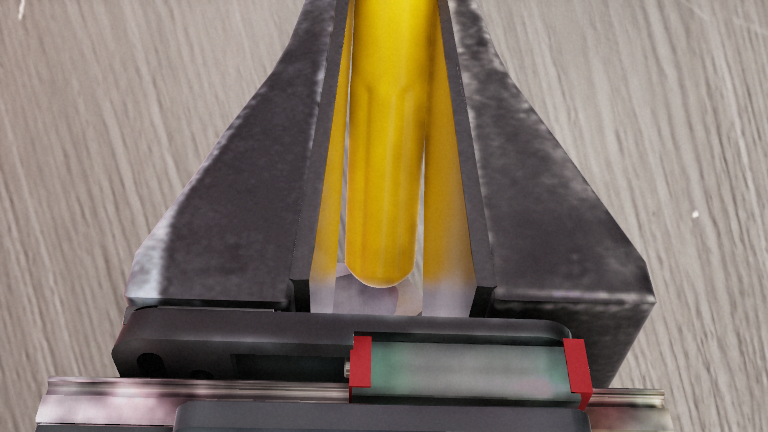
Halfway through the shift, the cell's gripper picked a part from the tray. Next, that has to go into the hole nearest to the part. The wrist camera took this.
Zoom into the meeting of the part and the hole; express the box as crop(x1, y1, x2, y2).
crop(160, 12, 580, 432)
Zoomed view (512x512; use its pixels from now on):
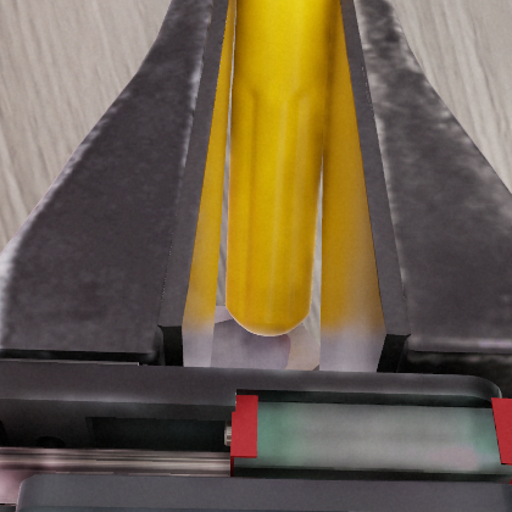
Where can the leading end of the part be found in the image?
[267, 330]
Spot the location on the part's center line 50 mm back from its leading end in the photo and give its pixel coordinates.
[280, 71]
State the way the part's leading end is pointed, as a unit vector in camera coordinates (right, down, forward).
[-0.05, 0.90, 0.43]
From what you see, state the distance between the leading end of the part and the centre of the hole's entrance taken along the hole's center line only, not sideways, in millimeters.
2.7 mm
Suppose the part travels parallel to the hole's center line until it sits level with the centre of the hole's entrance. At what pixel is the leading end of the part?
[267, 341]
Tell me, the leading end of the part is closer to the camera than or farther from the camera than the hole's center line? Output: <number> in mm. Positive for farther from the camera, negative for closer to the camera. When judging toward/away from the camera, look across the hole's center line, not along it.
2.7
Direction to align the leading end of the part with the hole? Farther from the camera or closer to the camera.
Closer
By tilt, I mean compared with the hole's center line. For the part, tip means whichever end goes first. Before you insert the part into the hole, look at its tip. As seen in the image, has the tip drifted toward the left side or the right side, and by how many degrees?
The left side, 4 degrees
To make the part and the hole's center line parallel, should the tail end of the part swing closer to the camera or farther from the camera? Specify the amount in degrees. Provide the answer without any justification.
Closer, 4 degrees
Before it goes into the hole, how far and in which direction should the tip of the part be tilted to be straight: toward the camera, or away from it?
4° away from the camera
